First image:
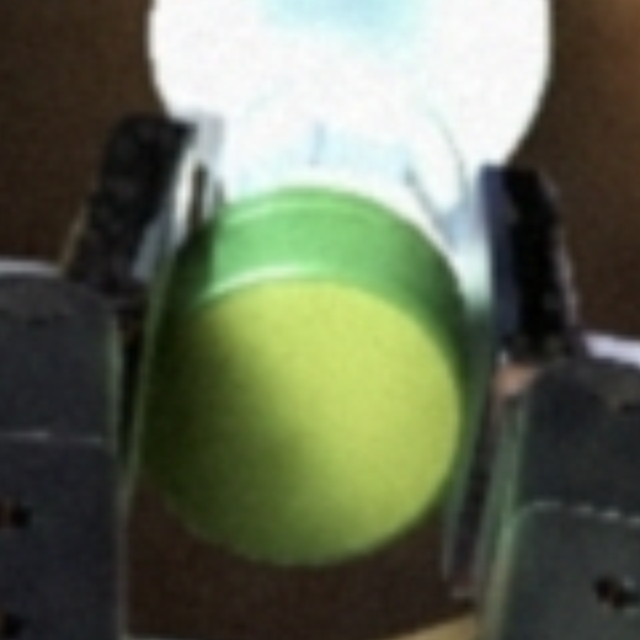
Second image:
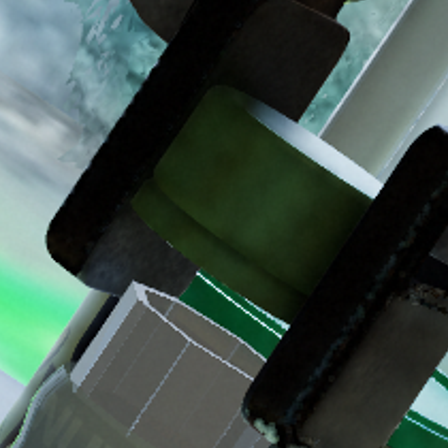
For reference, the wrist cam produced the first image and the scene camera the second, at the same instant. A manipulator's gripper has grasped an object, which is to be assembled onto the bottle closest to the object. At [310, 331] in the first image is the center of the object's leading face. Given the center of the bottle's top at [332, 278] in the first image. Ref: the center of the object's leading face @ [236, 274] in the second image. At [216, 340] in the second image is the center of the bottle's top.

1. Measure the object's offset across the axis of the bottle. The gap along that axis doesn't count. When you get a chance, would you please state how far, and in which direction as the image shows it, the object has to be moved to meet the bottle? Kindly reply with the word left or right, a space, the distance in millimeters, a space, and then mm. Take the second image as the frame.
right 2.1 mm
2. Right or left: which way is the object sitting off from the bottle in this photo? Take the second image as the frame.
left
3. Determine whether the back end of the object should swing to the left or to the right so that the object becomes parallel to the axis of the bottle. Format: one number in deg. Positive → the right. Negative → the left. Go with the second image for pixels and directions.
-1
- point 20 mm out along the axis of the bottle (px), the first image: [324, 387]
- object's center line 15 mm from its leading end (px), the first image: [302, 416]
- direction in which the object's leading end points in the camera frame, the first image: [-0.05, -0.35, 0.93]
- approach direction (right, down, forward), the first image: [-0.04, -0.36, 0.93]
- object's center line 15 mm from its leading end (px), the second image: [315, 159]
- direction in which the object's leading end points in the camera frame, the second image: [-0.57, 0.82, 0.07]
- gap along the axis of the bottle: 7.3 mm
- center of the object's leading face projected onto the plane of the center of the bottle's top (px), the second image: [199, 330]
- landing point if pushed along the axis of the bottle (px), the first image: [313, 294]
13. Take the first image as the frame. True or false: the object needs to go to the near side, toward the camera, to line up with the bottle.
True
